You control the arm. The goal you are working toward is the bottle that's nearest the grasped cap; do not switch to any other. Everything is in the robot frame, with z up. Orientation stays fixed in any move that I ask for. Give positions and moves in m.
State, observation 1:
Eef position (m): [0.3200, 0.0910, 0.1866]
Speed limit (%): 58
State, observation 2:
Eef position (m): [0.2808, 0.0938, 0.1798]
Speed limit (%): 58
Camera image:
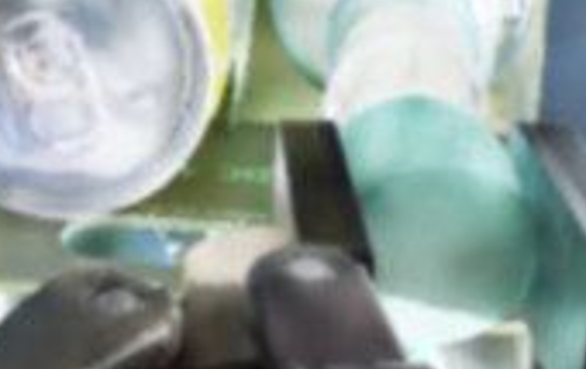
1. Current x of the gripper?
0.2808 m

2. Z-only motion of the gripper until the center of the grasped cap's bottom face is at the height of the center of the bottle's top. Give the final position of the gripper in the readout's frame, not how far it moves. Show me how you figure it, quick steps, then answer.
Now at [0.2808, 0.0938, 0.1798]
Move by [0.0000, 0.0000, -0.0106]
x: 0.2808 + 0.0000 = 0.2808
y: 0.0938 + 0.0000 = 0.0938
z: 0.1798 - 0.0106 = 0.1692
So: [0.2808, 0.0938, 0.1692]

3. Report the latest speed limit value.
58%

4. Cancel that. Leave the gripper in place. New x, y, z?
[0.2808, 0.0938, 0.1798]
